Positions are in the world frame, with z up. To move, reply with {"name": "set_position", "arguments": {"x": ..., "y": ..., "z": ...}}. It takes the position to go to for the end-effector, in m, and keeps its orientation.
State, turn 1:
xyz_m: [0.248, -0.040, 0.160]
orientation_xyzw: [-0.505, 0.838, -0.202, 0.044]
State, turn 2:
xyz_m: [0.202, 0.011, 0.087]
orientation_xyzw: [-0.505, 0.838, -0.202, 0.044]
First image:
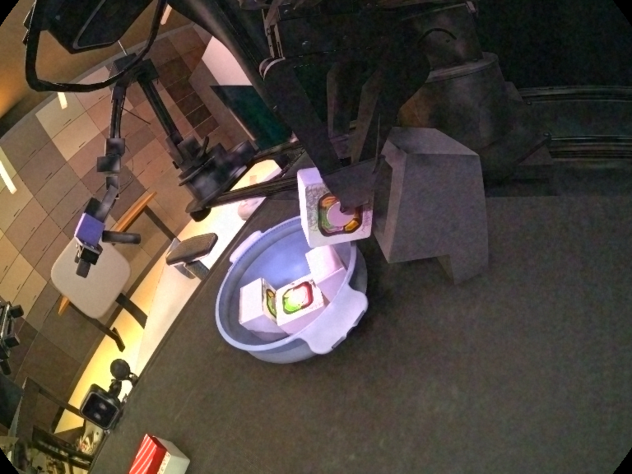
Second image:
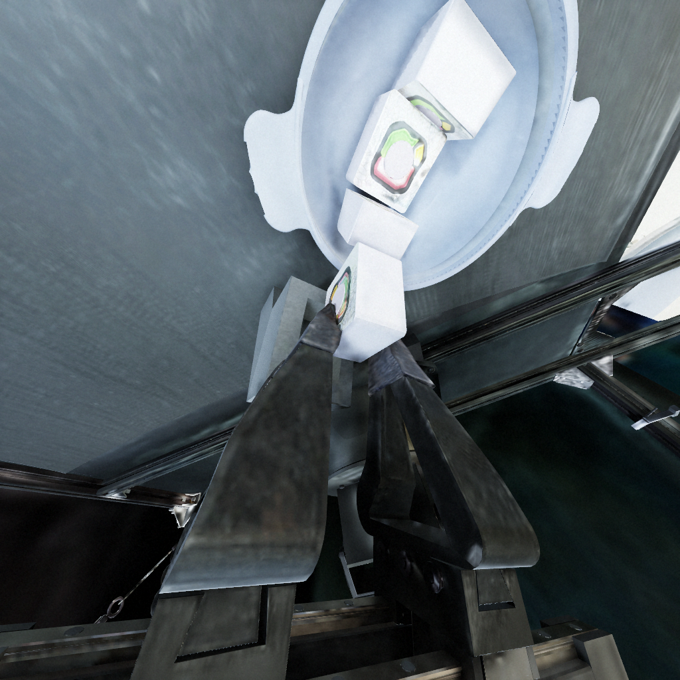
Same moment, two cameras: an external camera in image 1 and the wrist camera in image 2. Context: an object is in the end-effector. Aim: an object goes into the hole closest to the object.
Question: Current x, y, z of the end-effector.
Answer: [0.202, 0.011, 0.087]
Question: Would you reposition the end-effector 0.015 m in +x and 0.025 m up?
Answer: {"name": "set_position", "arguments": {"x": 0.217, "y": 0.011, "z": 0.112}}
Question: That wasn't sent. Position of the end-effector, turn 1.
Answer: [0.248, -0.040, 0.160]
